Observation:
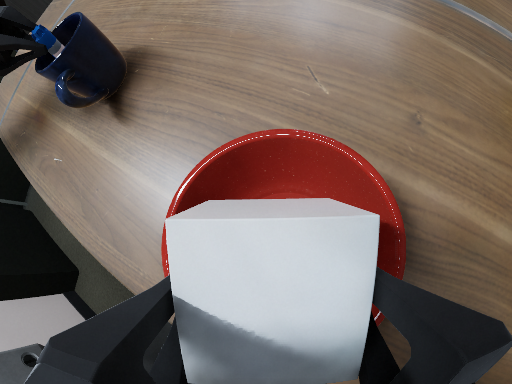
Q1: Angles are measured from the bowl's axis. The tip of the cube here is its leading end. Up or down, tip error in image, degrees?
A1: Up 13°
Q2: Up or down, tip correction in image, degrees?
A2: Down 13°
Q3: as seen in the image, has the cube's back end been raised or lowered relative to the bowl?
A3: it's been lowered.
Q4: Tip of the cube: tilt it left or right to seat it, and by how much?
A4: Right by 12°
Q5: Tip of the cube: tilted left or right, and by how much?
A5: Left by 12°
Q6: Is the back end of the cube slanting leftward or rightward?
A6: It slants rightward.
